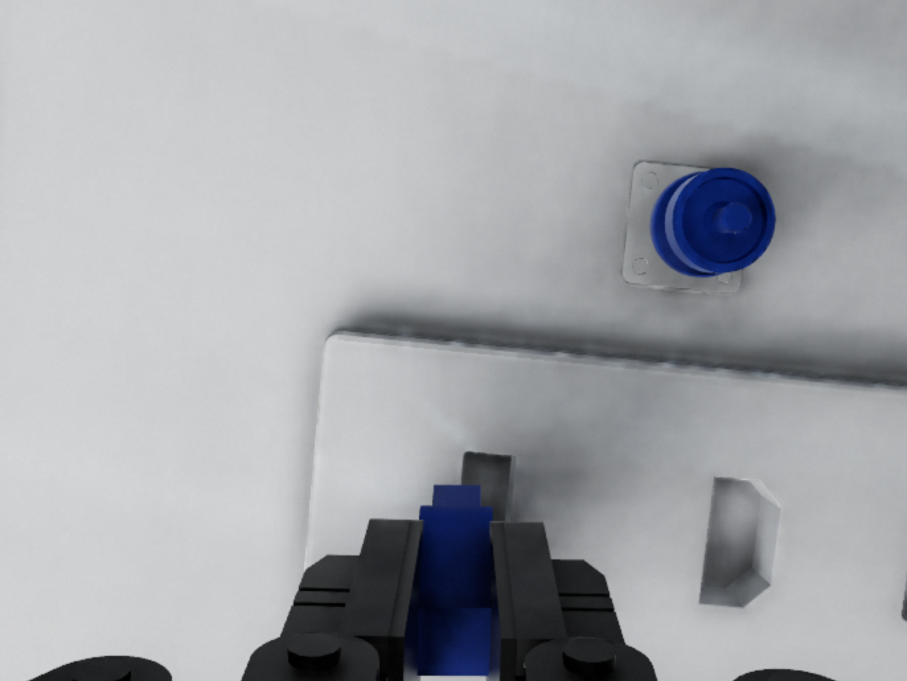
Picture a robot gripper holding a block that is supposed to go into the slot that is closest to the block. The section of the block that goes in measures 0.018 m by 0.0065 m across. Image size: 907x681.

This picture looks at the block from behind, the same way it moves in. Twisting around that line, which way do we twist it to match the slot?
Clockwise.
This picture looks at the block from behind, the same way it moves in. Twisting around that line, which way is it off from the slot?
Counterclockwise.
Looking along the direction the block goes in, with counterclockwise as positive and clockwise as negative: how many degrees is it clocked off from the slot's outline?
5°
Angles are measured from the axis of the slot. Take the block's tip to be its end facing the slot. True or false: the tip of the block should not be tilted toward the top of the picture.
True
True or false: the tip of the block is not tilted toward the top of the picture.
False
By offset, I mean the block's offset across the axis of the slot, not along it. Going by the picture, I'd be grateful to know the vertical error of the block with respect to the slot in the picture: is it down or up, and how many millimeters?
Down, 2.4 mm
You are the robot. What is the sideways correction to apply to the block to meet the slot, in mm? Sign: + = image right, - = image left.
+3.9 mm
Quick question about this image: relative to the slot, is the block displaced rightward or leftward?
It's displaced leftward.
